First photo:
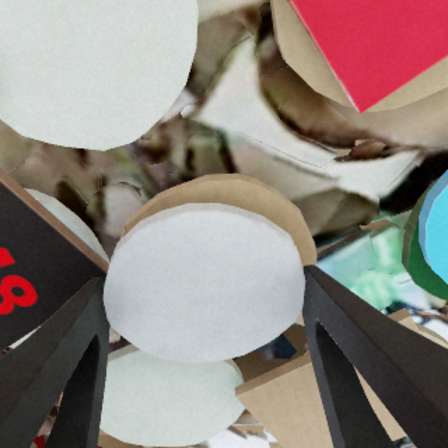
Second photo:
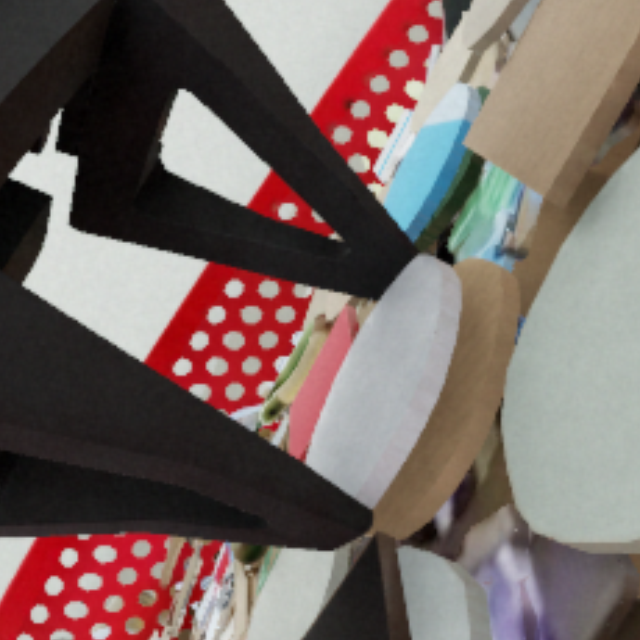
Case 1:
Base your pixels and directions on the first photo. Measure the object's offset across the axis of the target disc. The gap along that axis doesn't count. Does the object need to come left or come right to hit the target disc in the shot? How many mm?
Right, 3.3 mm
